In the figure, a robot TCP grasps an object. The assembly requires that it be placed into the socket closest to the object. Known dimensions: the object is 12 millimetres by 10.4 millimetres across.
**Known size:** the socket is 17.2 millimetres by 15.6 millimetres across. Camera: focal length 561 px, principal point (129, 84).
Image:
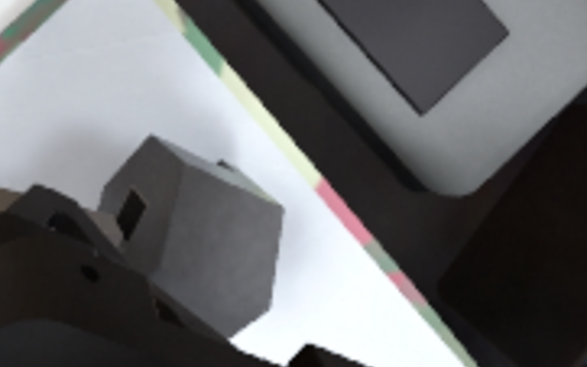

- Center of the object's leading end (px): (108, 240)
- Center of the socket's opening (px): (126, 220)
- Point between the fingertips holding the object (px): (41, 212)
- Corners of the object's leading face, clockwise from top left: (112, 214), (124, 237), (104, 266), (93, 243)
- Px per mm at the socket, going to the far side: 1.3
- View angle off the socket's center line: 65.2 degrees
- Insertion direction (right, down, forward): [0.84, 0.42, 0.34]
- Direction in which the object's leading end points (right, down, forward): [0.76, 0.32, 0.56]
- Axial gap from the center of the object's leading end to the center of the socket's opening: 2.5 mm
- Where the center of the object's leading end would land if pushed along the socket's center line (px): (115, 242)
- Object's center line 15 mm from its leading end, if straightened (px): (66, 223)
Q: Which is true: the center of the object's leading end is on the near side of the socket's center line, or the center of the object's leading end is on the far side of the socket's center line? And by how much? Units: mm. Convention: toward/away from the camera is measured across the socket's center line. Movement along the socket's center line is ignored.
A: Unclear from this view: somewhere between 3.0 mm to the near side and 8.0 mm to the far side. I'd look again from closer, or from another side.
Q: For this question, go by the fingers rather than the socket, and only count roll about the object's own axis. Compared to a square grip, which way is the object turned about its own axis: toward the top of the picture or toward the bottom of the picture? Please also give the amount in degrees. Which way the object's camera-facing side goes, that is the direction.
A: Unclear from this view: probably between 18.0 degrees up and 20.0 degrees down. A closer look or another angle would help.
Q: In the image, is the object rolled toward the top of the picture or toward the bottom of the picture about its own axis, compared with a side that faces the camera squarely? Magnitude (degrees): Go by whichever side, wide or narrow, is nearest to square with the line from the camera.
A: Hard to tell from this view: probably between 12.0 degrees down and 50.0 degrees down. I'd look again from closer, or from another side.
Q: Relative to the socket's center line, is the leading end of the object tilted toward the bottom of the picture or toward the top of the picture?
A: Up
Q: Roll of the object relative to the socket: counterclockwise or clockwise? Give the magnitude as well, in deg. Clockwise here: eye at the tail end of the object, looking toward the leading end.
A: Can't tell exactly from this view: somewhere between 35.0 degrees clockwise and 4.0 degrees counterclockwise. I'd look again from closer, or from another side.
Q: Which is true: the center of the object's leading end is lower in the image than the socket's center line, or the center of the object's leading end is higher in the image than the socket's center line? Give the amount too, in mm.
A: 7.6 mm lower
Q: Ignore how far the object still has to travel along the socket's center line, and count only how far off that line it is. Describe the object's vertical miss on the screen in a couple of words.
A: Too far down
